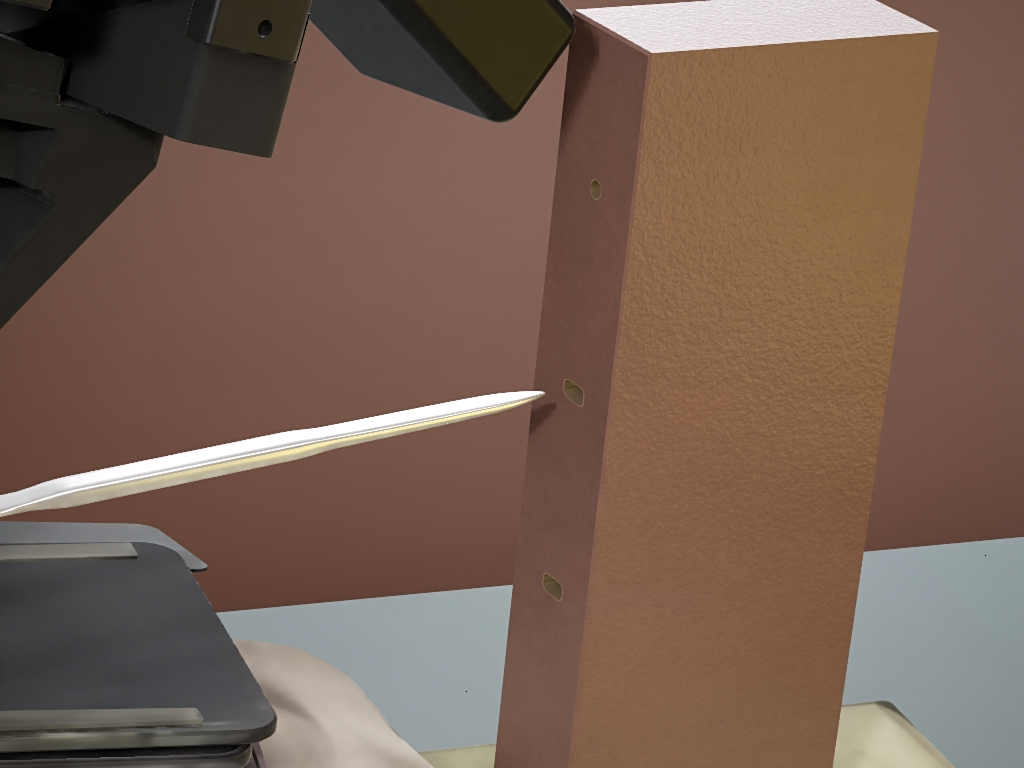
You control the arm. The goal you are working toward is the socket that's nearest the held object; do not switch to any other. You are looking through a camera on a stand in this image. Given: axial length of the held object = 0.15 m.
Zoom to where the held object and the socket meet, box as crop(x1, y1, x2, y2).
crop(400, 220, 660, 480)
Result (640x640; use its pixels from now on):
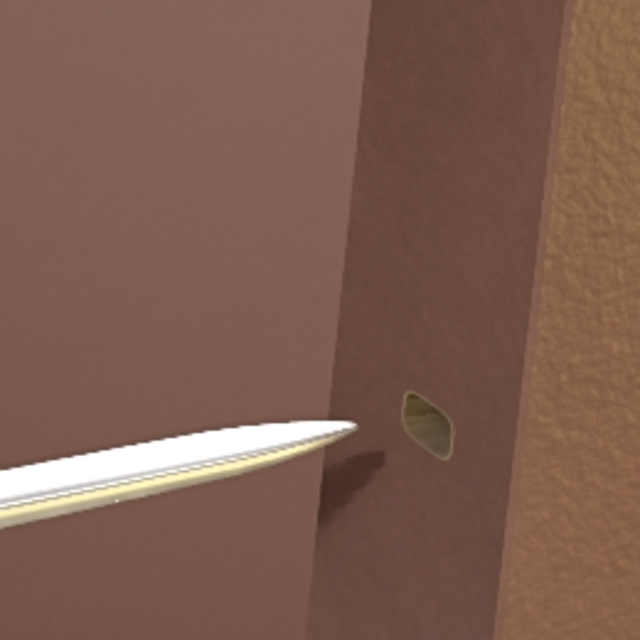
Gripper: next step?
Swing the held object's back end 4° up in the image and 7° away from the camera, pivoting on its leading end. Move the held object 1 mm down in the image and 3 mm away from the camera. Then push it straight in.
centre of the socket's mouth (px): (427, 425)
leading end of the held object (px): (354, 425)
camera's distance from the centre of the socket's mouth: 62.7 cm
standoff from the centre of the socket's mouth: 8 mm
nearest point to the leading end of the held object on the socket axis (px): (333, 437)
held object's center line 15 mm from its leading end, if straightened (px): (170, 449)
